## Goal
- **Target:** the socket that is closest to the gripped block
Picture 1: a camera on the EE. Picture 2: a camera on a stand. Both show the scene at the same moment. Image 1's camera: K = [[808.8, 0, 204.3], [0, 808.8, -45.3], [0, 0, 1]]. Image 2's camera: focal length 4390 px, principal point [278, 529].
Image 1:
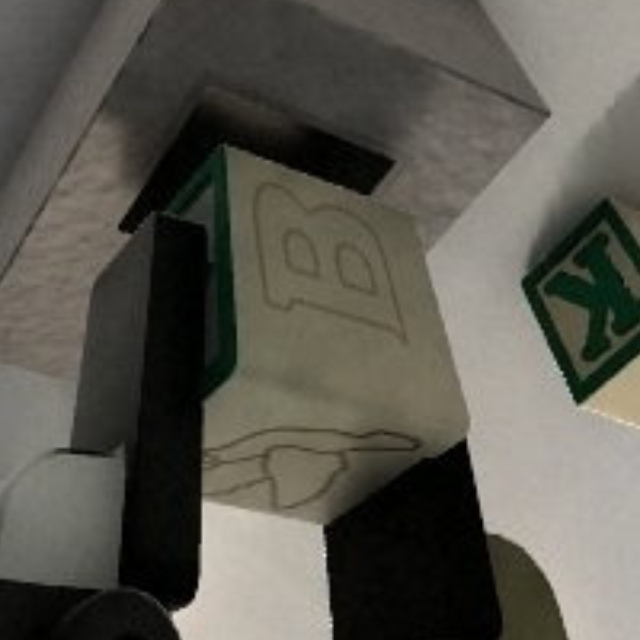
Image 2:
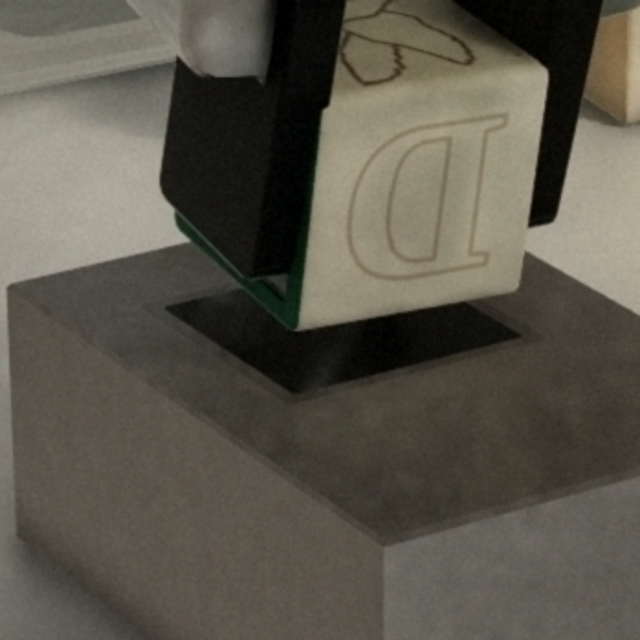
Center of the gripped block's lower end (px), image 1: [263, 234]
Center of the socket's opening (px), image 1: [254, 196]
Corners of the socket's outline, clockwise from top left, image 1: [209, 84], [397, 161], [291, 290], [115, 229]
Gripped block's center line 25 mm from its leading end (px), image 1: [281, 417]
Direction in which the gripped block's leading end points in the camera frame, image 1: [-0.03, -0.58, 0.81]
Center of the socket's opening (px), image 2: [341, 321]
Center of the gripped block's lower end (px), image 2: [344, 261]
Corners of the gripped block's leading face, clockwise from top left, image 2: [170, 226], [390, 190], [520, 297], [294, 337]
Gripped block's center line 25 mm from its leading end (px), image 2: [367, 67]
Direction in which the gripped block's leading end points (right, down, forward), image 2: [-0.10, 0.86, 0.50]
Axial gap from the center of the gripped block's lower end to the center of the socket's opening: 7 mm
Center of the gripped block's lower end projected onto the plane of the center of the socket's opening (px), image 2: [344, 319]
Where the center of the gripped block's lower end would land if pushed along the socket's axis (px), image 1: [258, 196]

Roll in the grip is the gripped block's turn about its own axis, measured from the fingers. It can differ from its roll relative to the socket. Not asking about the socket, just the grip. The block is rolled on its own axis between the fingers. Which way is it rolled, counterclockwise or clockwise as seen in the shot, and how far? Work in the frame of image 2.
Clockwise, 2°

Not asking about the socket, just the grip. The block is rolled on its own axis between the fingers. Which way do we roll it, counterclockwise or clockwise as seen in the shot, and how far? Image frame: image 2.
Counterclockwise, 2°

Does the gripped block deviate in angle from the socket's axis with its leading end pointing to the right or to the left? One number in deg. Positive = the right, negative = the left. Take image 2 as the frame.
-6

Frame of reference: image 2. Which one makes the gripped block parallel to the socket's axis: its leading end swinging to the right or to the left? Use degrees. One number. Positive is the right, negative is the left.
6

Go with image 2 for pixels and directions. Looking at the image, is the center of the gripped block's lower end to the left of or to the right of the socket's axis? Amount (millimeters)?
0 mm

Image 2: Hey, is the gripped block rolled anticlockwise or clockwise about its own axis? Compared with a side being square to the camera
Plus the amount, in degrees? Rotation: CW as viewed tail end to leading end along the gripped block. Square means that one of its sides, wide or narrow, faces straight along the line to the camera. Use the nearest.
Anticlockwise, 34 degrees

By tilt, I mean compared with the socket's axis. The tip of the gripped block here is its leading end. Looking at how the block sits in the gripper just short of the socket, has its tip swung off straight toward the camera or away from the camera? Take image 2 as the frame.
Its tip has swung 4° away from the camera.
